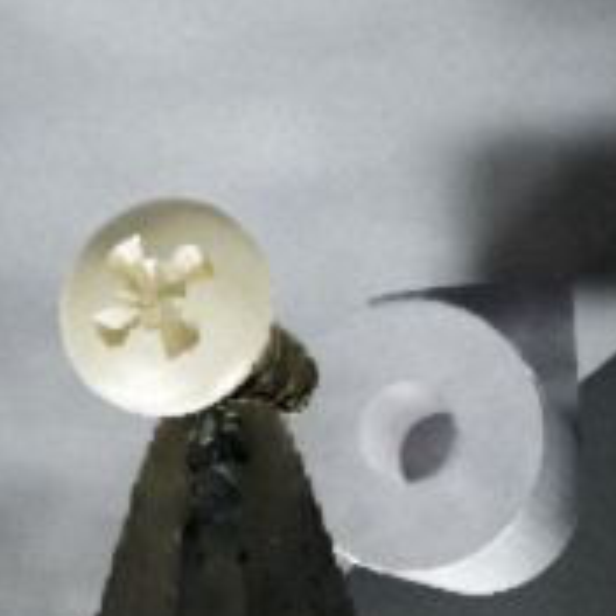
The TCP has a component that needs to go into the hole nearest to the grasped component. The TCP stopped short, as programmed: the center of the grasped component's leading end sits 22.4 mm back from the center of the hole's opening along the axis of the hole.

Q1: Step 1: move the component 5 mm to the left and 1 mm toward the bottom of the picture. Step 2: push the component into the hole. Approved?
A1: Not yet. That move goes the wrong way. Move the component 5 mm to the right and 1 mm toward the bottom of the picture. Then slide it straight in.
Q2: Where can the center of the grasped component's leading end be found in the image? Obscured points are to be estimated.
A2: (276, 378)
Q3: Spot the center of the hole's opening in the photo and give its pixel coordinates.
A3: (408, 431)
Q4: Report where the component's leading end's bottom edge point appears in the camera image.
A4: (276, 421)
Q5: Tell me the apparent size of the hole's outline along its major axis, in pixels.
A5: 101
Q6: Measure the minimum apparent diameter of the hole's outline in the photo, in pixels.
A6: 97
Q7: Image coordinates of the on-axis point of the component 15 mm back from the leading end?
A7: (216, 339)
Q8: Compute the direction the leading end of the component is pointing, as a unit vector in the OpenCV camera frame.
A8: [0.25, 0.32, 0.91]
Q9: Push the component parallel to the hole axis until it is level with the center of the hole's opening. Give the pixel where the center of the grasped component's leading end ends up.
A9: (348, 423)
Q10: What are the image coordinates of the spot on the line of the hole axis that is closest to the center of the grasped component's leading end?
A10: (346, 387)
